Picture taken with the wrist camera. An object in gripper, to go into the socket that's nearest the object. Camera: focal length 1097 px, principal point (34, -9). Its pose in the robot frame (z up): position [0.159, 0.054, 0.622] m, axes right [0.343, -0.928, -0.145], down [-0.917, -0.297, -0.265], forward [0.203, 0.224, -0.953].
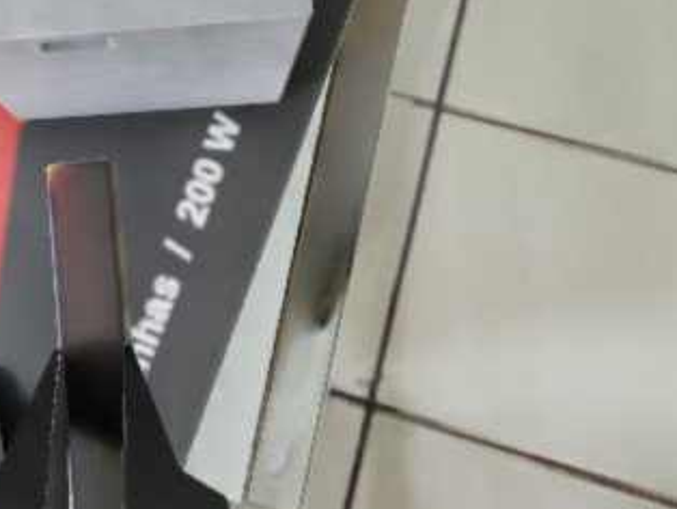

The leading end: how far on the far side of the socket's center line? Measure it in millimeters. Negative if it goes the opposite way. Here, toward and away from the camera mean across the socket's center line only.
0.4
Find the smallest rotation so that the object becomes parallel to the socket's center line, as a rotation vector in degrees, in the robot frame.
[0, 0, -1]
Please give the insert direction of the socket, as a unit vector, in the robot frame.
[0.92, 0.39, 0.00]
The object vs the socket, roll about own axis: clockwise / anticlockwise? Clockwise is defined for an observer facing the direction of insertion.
Anticlockwise
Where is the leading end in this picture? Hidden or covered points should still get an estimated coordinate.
(81, 163)
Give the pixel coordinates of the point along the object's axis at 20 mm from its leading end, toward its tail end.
(92, 295)
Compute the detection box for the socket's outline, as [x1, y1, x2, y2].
[35, 36, 114, 53]
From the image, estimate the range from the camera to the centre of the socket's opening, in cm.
17.7 cm
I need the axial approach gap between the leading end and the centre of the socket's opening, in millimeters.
18.8
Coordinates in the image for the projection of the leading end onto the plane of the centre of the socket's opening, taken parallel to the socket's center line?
(74, 45)
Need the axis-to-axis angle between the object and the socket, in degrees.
1
